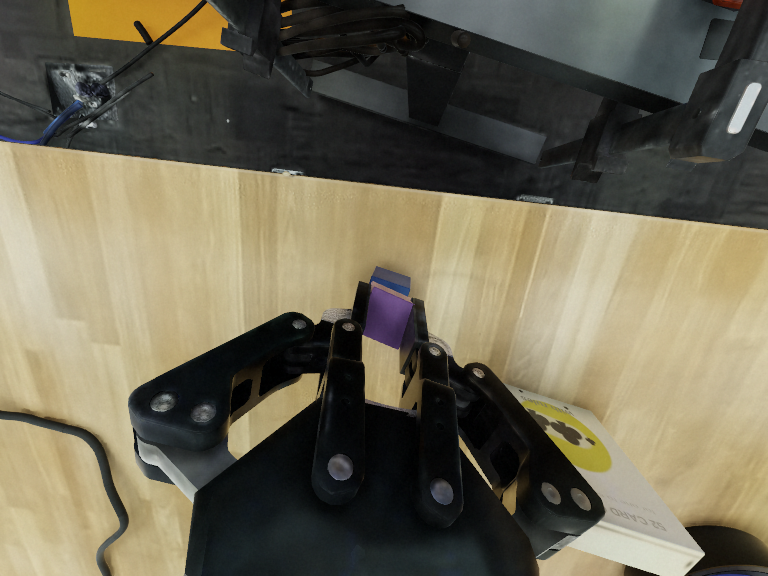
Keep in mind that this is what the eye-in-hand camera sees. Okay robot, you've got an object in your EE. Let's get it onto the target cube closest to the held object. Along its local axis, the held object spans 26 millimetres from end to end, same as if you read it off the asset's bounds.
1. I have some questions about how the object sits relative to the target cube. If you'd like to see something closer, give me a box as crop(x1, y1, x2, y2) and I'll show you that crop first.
crop(340, 250, 450, 360)
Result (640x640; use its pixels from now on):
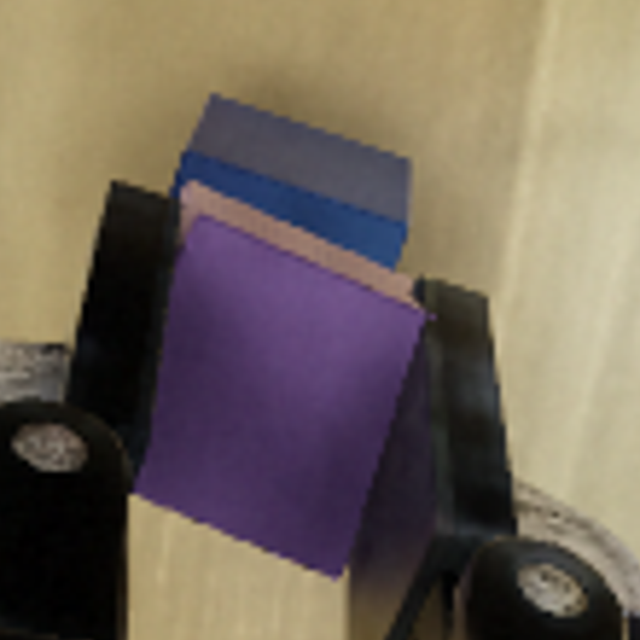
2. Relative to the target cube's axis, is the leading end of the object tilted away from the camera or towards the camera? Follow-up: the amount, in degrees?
away, 13°
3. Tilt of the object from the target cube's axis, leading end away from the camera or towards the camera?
away
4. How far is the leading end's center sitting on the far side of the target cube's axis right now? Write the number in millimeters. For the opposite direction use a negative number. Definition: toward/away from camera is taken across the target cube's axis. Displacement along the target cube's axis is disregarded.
1
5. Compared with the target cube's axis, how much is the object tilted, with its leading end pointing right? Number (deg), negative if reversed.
-7
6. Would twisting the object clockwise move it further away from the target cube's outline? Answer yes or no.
Yes
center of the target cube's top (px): (260, 294)
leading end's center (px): (249, 342)
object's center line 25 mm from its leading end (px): (269, 399)
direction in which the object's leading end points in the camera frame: [-0.07, -0.13, 0.99]
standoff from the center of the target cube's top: 12 mm
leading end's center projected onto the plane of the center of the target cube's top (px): (259, 302)
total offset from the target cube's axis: 1 mm
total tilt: 14°
